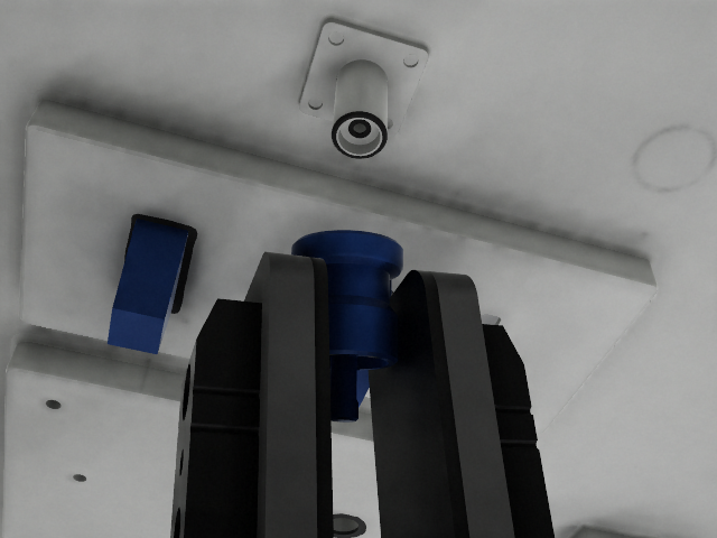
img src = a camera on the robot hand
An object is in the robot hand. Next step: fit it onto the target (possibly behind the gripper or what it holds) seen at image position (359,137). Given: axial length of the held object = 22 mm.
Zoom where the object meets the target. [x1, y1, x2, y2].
[100, 0, 520, 420]
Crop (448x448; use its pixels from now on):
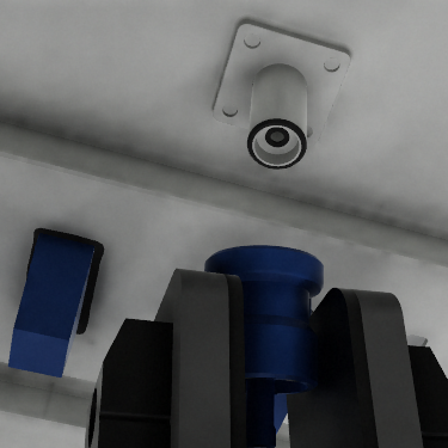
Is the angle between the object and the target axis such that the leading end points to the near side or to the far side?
Near side
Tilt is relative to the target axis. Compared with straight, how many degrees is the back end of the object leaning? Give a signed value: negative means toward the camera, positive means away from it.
+31°
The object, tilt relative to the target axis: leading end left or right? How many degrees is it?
1° left
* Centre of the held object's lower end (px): (264, 262)
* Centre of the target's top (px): (276, 146)
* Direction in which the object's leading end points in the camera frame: [0.02, -0.96, 0.27]
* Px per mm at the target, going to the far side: 6.0
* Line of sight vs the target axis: 35°
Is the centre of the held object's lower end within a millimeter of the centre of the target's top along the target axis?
No
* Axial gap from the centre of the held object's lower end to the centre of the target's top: 24 mm
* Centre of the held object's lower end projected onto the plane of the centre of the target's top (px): (270, 147)
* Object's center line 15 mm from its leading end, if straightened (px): (259, 356)
